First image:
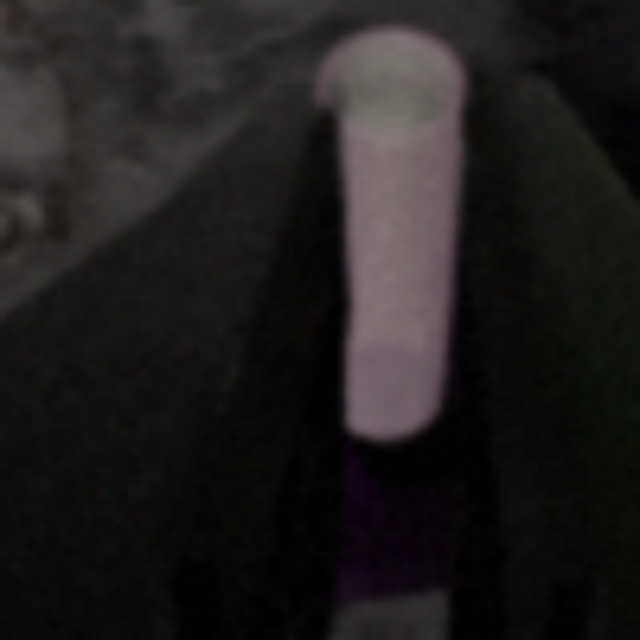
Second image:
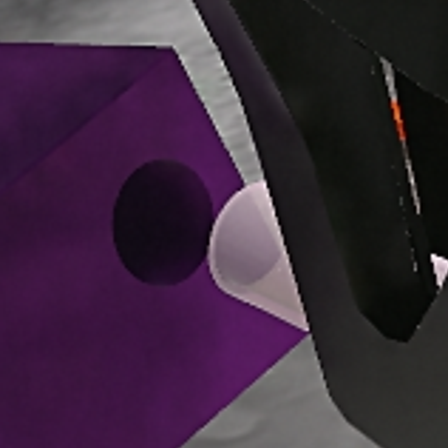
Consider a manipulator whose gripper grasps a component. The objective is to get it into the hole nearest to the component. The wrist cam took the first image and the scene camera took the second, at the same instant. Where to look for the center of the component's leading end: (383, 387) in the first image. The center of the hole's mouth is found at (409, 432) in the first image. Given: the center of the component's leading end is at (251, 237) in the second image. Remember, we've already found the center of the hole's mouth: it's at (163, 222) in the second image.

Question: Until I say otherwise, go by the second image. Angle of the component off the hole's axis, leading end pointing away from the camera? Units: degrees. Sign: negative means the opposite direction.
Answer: -9

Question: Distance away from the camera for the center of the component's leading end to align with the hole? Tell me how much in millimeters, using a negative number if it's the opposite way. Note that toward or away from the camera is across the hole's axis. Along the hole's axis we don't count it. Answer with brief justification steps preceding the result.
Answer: Leading end at (251, 237), hole at (163, 222)
Gap along the axis ≈ 8.5 mm
Pushed straight in, it lands at (192, 233)
Its miss has a component of 29.7 px away from the camera
Scale that way ≈ 9.23 px/mm
Offset = 29.7 / 9.23 = 3.2 mm
Final answer: -3.2

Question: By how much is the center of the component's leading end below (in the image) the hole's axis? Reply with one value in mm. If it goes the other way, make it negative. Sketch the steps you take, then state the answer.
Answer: Leading end at (251, 237), hole at (163, 222)
Gap along the axis ≈ 8.5 mm
Pushed straight in, it lands at (192, 233)
Its miss has a component of 9.3 px down in the image
Scale that way ≈ 11.61 px/mm
Offset = 9.3 / 11.61 = 0.8 mm
Final answer: 0.8

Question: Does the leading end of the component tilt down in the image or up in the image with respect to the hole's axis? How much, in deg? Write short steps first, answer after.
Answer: Leading end at (251, 237)
10 mm back along its center line: (331, 274)
If it were straight, that would be at (323, 242)
The difference has a component of 31.8 px down in the image
At about 11.86 px/mm, that's 31.8 / 11.86 = 2.7 mm
Its tail end leans asin(2.7 / 10) = 16° that way, so its leading end points up in the image
Final answer: 16° up
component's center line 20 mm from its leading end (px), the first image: (387, 257)
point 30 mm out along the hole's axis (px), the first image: (420, 354)
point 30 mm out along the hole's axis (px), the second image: (378, 235)
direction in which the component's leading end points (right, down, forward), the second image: [-0.70, -0.29, 0.65]
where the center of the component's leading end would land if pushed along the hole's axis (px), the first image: (382, 407)

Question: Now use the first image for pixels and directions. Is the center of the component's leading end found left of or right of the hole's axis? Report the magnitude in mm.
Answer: 2.4 mm left

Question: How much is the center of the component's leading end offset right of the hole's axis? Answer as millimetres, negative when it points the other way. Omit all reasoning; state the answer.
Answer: -2.4
